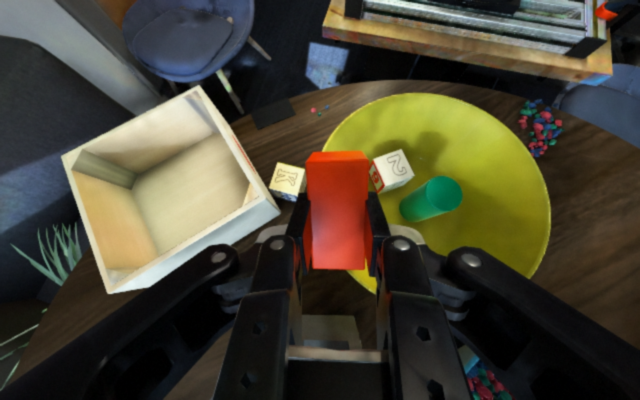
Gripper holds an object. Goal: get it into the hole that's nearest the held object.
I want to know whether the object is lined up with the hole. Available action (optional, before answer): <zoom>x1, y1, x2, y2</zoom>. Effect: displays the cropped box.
<zoom>190, 50, 540, 400</zoom>
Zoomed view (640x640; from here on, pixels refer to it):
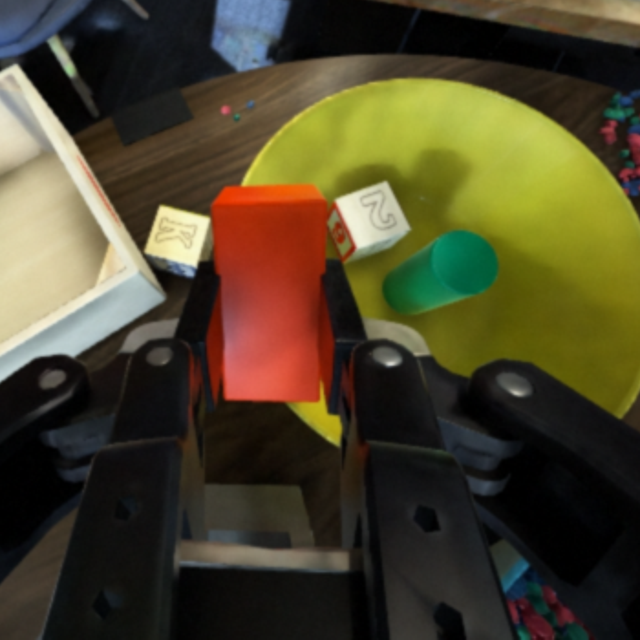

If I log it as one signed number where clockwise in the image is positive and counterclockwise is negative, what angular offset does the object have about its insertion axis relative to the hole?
3.7°

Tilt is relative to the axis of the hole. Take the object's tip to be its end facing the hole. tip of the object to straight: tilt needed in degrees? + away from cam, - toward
-23.4°

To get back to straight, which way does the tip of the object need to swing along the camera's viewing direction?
Toward the camera

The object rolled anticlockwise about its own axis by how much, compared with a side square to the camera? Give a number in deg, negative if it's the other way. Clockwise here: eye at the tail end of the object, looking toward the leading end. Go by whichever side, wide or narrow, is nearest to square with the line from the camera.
-0.4

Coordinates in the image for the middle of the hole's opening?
x=247, y=559

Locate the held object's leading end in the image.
x=271, y=373

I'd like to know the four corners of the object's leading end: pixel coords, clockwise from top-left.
x=232, y=349, x=311, y=350, x=320, y=404, x=223, y=402

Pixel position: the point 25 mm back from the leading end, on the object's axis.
x=270, y=305

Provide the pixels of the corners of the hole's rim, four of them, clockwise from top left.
x=206, y=529, x=289, y=531, x=300, y=598, x=195, y=595

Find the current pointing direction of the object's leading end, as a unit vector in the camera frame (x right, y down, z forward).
[0.04, 0.93, 0.35]

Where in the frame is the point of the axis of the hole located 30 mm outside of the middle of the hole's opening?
x=248, y=465

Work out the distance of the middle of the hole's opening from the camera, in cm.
15.7 cm

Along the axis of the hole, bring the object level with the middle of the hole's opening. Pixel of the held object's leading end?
x=271, y=560

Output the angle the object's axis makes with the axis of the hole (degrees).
23.4°
